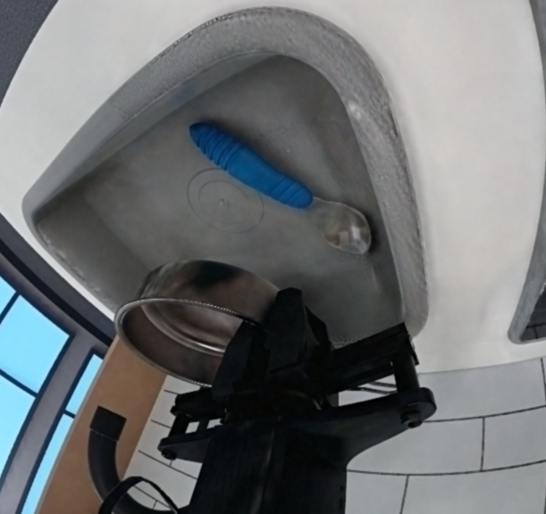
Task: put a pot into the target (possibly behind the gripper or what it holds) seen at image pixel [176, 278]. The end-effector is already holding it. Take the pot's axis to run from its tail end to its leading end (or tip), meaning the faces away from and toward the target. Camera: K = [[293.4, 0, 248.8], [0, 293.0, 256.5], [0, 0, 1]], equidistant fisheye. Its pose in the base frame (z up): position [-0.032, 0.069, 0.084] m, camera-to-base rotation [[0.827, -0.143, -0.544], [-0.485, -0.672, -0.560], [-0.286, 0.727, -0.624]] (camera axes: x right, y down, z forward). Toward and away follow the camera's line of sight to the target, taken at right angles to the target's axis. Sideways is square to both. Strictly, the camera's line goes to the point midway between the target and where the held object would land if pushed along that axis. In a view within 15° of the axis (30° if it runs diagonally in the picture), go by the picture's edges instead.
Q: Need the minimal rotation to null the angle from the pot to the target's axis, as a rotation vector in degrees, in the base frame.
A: [0, -8, 0]
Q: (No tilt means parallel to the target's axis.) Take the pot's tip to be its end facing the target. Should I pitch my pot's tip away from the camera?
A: No.
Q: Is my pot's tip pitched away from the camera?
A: Yes.
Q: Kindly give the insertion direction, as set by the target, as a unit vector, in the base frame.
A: [0.00, 0.00, -1.00]
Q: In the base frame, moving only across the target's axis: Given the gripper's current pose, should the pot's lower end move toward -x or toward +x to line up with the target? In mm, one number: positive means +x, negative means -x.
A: -16.2
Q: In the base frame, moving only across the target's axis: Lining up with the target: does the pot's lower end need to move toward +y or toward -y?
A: +y
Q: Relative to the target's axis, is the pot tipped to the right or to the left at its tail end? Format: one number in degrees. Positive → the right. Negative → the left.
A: 5
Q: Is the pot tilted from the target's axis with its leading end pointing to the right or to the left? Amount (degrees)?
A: 5° left
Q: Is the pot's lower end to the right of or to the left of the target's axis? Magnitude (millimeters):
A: 28.7 mm right
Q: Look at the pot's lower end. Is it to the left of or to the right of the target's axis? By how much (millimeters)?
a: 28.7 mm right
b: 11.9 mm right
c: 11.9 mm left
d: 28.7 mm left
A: a
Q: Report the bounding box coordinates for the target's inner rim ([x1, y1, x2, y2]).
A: [21, 9, 413, 345]
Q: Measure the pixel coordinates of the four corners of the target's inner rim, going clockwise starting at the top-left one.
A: [21, 221], [306, 9], [413, 345], [152, 342]
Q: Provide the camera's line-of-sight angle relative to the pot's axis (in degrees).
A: 58
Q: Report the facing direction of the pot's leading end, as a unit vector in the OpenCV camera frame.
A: [0.16, -0.70, 0.69]
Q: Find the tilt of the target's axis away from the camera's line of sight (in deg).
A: 61
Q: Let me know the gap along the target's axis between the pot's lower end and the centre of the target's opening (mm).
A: 6.7
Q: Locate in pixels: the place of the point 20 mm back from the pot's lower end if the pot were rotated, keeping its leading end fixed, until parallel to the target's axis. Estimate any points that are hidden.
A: [205, 343]
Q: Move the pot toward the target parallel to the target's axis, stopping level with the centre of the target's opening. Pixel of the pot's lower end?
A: [222, 302]
